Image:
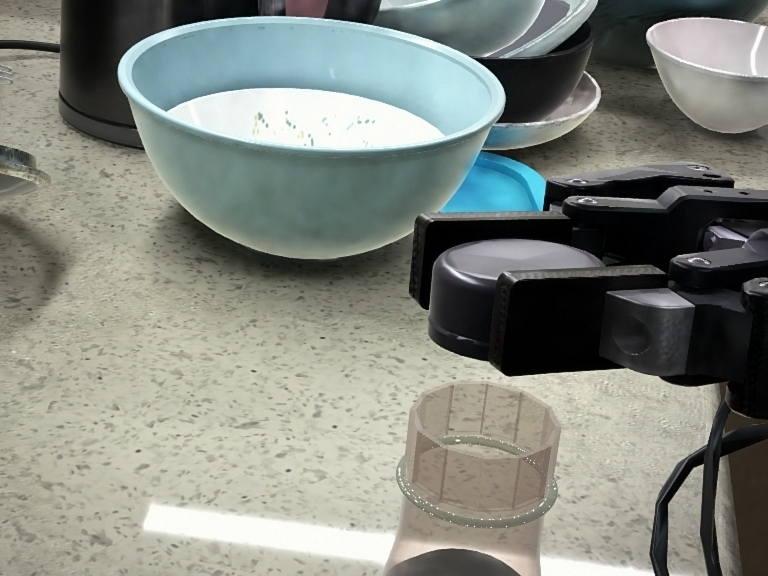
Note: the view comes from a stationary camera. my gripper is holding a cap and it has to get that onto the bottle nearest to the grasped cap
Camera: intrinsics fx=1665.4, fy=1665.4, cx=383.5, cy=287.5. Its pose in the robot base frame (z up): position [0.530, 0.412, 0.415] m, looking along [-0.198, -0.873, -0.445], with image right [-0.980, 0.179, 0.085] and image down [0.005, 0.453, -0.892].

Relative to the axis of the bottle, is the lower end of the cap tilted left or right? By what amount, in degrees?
5° right

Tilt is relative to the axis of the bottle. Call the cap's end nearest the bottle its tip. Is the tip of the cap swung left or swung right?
It's swung right.

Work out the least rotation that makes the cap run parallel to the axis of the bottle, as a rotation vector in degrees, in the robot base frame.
[-9, -2, 0]

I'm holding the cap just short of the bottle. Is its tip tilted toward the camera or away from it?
Toward the camera.

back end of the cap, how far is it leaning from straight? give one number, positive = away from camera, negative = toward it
+8°

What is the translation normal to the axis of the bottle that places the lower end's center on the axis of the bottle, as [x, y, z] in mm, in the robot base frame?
[4.1, -2.8, 0.0]

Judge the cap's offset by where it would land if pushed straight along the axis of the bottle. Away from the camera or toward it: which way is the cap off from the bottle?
toward

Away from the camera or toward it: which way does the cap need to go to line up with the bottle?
away
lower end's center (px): (517, 334)
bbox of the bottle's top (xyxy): [410, 381, 560, 458]
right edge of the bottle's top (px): (560, 428)
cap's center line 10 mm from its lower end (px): (519, 292)
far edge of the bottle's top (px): (490, 381)
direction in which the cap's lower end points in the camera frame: [-0.02, 0.95, 0.31]

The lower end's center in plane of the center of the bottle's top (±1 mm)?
no
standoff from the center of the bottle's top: 0.0239 m
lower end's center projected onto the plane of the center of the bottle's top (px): (505, 424)
